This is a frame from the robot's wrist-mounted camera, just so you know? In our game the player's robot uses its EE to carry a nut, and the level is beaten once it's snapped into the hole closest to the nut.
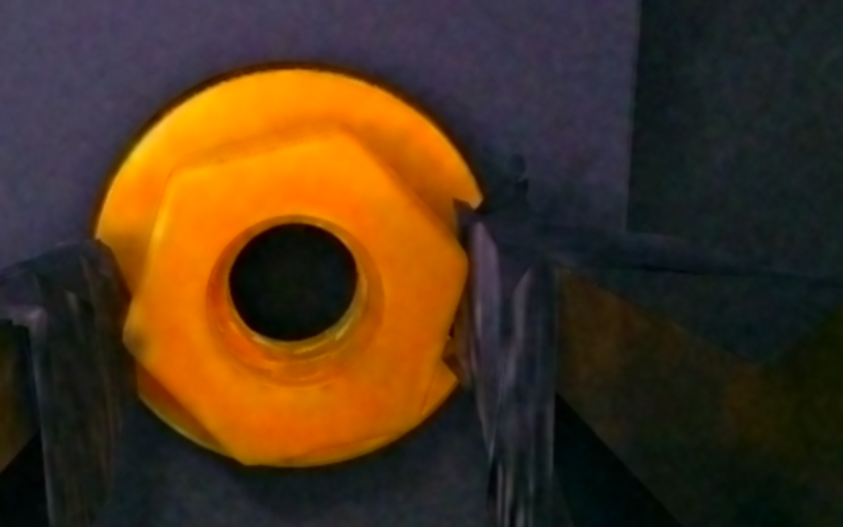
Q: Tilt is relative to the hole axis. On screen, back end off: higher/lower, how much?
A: Lower, 7°
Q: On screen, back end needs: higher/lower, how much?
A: Higher, 7°
